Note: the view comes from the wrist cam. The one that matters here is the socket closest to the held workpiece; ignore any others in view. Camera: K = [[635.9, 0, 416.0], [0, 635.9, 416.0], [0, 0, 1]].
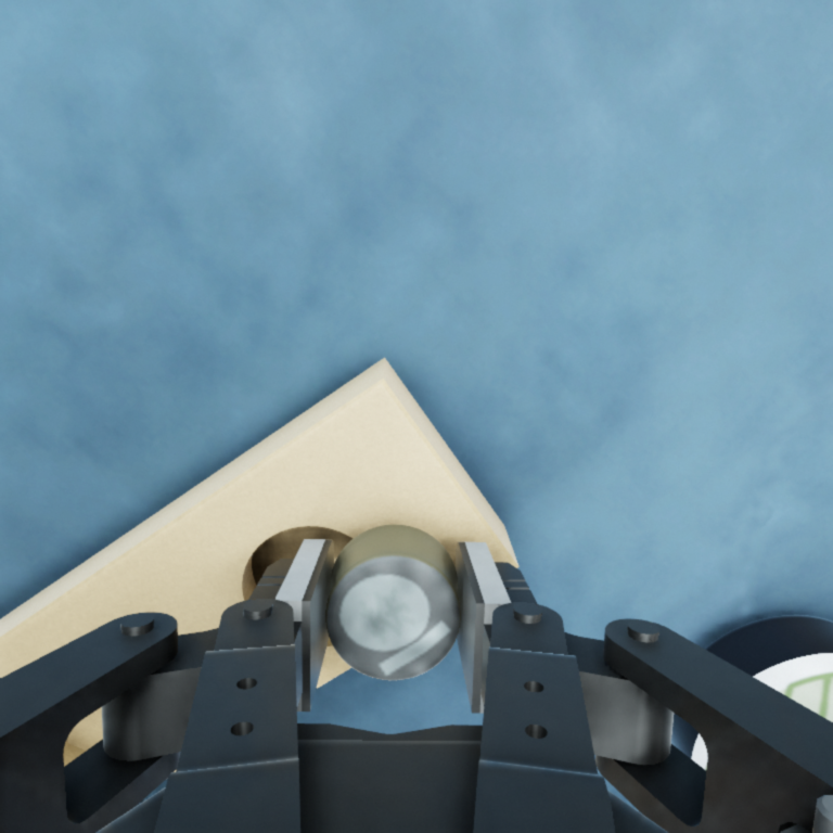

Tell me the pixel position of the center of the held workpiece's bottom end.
(394, 585)
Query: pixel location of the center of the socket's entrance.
(312, 588)
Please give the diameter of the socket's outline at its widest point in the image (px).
140
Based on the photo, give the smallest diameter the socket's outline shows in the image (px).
121
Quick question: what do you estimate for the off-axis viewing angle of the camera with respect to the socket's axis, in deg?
33
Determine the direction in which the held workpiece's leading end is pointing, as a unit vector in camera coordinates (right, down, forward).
[-0.03, -0.16, 0.99]
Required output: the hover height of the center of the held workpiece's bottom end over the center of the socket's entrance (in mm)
5.0
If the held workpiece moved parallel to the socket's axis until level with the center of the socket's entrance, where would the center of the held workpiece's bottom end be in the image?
(394, 574)
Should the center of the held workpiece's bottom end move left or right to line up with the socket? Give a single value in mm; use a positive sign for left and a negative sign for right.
19.8
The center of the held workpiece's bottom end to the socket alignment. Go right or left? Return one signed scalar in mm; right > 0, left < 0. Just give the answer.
-19.8
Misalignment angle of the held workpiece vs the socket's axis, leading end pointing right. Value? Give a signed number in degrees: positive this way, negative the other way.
1
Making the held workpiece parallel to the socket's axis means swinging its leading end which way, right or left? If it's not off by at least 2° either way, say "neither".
neither
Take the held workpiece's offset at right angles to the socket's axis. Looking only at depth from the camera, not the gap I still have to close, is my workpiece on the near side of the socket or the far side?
It's on the near side.
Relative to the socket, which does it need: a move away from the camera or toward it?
away
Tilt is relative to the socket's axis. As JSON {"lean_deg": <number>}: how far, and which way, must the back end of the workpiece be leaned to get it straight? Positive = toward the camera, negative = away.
{"lean_deg": -8}
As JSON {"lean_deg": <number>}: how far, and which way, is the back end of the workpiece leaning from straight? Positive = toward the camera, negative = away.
{"lean_deg": 8}
